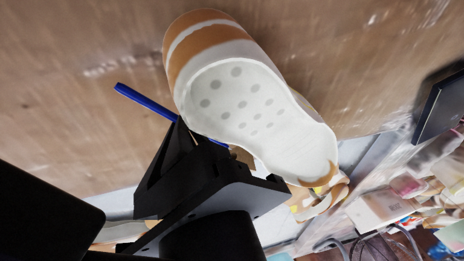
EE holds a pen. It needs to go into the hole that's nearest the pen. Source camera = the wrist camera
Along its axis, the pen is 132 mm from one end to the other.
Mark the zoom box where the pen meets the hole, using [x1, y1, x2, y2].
[180, 100, 280, 200]
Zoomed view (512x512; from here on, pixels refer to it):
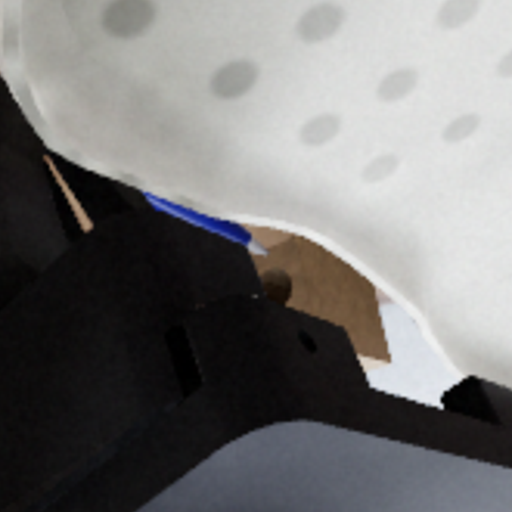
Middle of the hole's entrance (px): (273, 289)
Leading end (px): (267, 253)
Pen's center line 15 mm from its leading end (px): (221, 228)
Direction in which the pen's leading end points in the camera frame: [0.67, 0.43, 0.61]
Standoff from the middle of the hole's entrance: 2 mm
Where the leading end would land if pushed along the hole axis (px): (272, 255)
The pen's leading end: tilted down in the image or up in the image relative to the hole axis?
Down
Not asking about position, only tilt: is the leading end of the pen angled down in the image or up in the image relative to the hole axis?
Down
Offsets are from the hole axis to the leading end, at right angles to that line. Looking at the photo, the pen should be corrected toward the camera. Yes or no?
Yes
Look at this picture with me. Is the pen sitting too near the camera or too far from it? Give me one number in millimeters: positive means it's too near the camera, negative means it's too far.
-3 mm
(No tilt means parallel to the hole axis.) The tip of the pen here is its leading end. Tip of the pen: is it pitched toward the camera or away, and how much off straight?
Toward, 14°
